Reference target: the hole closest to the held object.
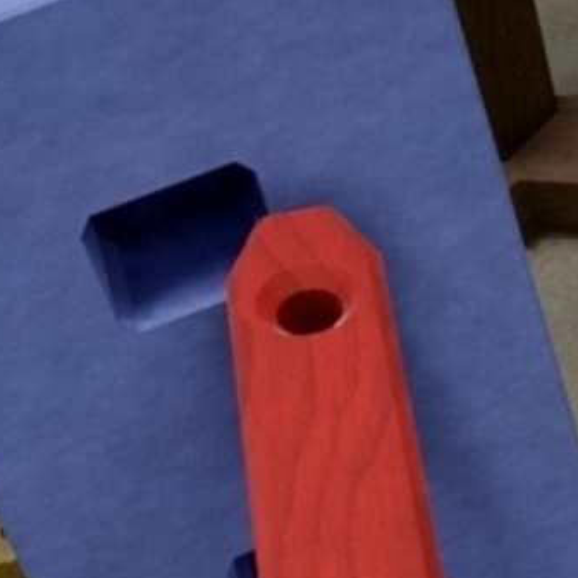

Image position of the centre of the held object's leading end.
[300, 242]
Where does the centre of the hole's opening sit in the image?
[185, 248]
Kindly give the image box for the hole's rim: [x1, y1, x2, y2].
[73, 155, 293, 338]
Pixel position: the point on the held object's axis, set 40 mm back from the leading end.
[337, 484]
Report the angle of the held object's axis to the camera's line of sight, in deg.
40 deg
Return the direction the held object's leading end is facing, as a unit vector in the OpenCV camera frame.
[-0.14, -0.75, 0.64]
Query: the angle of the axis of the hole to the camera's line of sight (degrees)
23 deg
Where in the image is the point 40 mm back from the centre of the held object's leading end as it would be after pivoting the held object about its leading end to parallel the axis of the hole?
[366, 388]
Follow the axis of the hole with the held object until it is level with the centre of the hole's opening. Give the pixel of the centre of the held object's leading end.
[295, 230]
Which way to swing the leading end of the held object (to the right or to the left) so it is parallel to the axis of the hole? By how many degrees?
left, 9 deg
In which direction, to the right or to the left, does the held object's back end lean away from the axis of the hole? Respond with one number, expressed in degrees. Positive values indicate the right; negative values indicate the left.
-9
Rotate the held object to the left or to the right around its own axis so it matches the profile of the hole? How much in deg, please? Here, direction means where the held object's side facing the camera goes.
left, 7 deg
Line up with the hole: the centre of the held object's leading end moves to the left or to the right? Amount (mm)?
left, 13.0 mm
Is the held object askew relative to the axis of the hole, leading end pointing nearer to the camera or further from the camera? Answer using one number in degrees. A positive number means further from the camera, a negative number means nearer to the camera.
-15
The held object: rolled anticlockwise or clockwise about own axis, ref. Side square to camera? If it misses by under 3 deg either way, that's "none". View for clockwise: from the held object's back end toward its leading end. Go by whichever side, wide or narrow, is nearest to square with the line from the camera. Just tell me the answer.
none
